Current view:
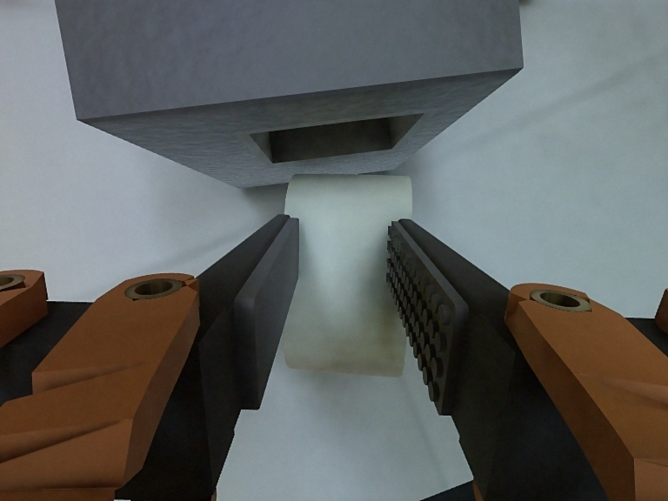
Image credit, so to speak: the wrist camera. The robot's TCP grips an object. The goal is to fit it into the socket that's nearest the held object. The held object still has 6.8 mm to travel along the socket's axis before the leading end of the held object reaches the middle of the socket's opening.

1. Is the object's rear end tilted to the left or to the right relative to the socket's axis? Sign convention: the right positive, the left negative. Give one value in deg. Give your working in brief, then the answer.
Leading end at (351, 175)
50 mm back along its center line: (347, 304)
If it were straight, that would be at (367, 304)
The difference has a component of 19.4 px to the left
At about 2.56 px/mm, that's 19.4 / 2.56 = 7.6 mm
Its rear end leans asin(7.6 / 50) = 9° that way, so its leading end points to the right
Answer: -9
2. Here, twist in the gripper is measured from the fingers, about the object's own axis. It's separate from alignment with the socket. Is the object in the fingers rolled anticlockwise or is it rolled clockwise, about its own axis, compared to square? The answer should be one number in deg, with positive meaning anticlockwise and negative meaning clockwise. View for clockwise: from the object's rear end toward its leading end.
6
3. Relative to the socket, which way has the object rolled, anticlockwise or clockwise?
anticlockwise
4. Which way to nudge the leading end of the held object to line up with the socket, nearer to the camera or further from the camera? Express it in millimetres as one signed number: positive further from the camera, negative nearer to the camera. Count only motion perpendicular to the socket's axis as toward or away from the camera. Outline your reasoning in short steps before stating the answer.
Leading end at (351, 175), socket at (334, 143)
Gap along the axis ≈ 6.8 mm
Pushed straight in, it lands at (349, 156)
Its miss has a component of 15.5 px further from the camera
Scale that way ≈ 0.62 px/mm
Offset = 15.5 / 0.62 = 25.0 mm
Answer: -25.0
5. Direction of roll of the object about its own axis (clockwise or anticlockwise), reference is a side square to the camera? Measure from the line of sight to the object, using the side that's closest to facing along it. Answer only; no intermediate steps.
anticlockwise
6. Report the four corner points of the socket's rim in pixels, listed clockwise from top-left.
(247, 133), (425, 112), (391, 149), (272, 163)
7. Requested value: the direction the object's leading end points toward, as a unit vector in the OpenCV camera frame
[0.03, -1.00, -0.09]
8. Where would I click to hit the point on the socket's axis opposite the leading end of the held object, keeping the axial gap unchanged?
(337, 165)
